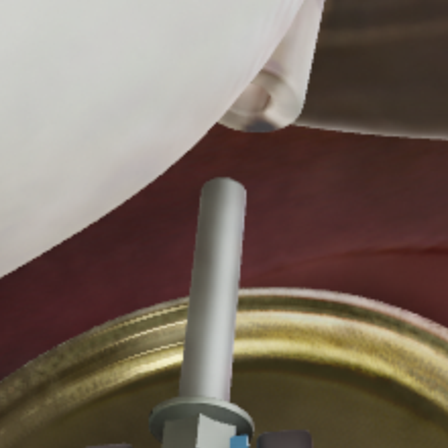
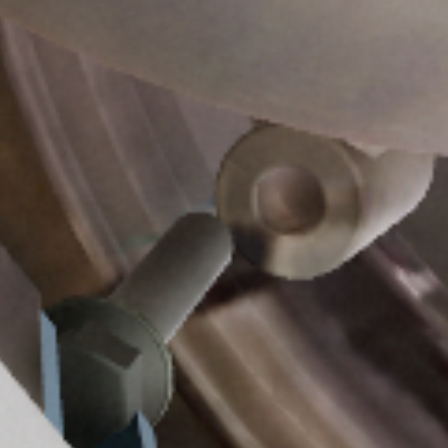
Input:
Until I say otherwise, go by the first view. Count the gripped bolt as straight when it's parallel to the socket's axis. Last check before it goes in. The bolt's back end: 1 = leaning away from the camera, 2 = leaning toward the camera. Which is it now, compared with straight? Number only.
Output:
2
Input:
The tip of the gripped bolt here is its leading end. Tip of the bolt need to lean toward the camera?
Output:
Yes
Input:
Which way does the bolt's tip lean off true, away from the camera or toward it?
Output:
Away
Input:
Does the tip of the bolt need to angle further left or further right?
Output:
Further right
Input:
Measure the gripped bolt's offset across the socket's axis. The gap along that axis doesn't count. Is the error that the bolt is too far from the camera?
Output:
Yes
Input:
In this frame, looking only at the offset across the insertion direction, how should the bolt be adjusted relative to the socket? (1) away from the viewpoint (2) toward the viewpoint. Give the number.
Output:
2
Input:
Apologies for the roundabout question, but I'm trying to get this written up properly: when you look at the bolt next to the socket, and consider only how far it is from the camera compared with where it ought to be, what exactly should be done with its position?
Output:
Move it closer to the camera
